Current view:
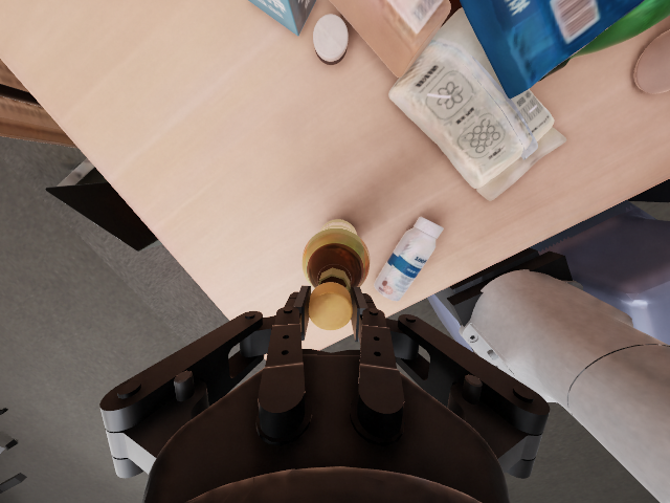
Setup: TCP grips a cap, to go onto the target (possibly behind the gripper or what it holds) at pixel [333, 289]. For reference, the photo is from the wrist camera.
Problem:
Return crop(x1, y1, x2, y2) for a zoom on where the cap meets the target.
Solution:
crop(280, 250, 390, 360)
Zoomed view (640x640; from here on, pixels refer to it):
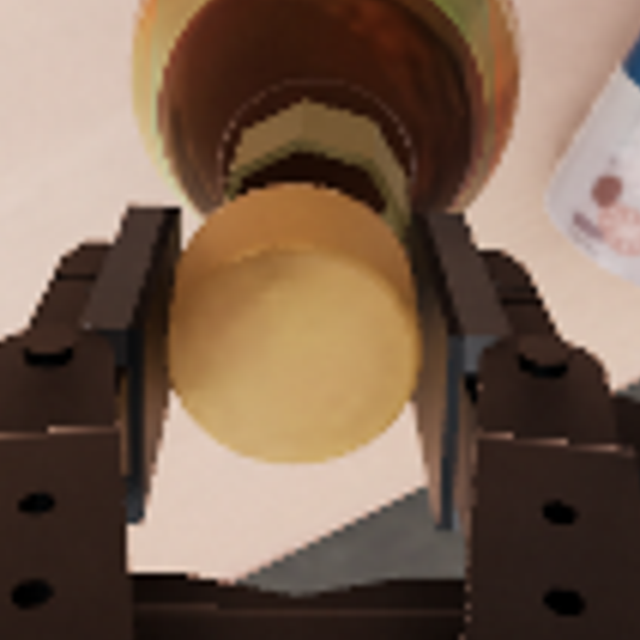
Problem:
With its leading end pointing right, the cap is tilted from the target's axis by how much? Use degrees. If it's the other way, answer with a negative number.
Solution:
-4
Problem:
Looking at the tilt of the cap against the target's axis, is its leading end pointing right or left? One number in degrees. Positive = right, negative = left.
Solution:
-4
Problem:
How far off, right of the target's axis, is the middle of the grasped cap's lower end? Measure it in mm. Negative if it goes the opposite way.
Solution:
-1
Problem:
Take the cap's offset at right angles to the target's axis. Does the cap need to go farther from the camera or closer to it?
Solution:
Closer to the camera, by 8 mm.
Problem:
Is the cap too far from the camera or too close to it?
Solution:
Too far from the camera, by 8 mm.
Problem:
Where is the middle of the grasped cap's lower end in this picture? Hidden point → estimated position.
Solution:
[293, 289]
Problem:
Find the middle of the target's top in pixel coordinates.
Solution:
[311, 229]
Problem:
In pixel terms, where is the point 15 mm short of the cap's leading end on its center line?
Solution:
[293, 356]
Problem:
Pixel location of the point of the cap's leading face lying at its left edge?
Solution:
[174, 279]
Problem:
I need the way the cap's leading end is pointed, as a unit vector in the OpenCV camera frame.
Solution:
[-0.02, -0.30, 0.95]
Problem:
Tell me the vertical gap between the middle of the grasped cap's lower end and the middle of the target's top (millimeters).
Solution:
2 mm
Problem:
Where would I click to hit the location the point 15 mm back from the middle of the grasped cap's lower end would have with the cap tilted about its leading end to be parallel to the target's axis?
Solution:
[285, 355]
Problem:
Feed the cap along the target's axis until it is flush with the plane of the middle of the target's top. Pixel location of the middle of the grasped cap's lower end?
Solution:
[294, 280]
